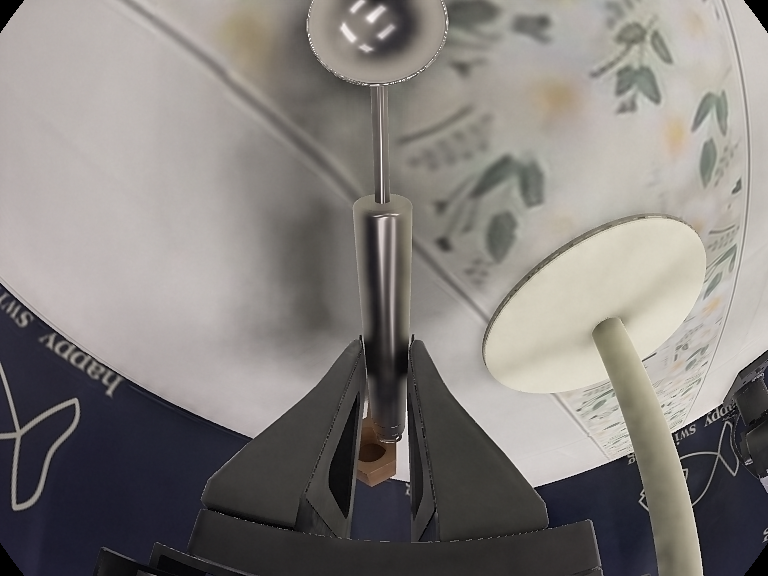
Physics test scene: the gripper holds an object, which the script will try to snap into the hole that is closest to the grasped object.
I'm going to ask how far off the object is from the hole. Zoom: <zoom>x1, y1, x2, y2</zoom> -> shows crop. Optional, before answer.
<zoom>320, 360, 450, 490</zoom>
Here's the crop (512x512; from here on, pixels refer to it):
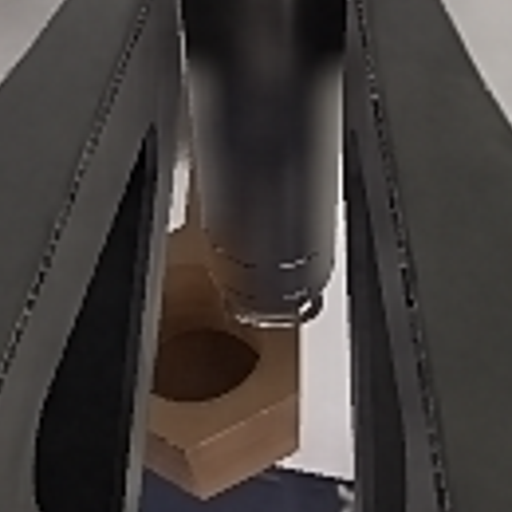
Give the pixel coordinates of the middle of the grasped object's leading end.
[273, 324]
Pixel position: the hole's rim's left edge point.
[114, 340]
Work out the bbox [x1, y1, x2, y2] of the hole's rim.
[114, 262, 265, 402]
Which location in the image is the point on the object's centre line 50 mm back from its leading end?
[266, 94]
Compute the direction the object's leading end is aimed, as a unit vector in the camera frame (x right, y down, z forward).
[0.03, 0.82, 0.57]
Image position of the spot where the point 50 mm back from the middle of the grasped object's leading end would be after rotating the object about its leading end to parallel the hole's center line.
[264, 167]
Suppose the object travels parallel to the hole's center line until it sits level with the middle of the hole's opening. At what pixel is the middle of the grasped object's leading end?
[273, 325]
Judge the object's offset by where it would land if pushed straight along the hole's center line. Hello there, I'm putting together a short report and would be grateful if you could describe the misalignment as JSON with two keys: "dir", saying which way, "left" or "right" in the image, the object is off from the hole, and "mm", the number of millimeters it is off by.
{"dir": "right", "mm": 11}
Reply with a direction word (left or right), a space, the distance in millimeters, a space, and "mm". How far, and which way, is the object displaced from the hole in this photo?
right 11 mm
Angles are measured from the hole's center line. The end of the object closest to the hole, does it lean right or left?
It leans left.
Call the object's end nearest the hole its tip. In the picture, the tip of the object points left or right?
left
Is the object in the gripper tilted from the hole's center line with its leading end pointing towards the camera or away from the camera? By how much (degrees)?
Towards, 9.5°
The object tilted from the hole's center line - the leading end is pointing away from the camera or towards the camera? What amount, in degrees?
Towards, 9.5°
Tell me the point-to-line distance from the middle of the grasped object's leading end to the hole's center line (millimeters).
11 mm
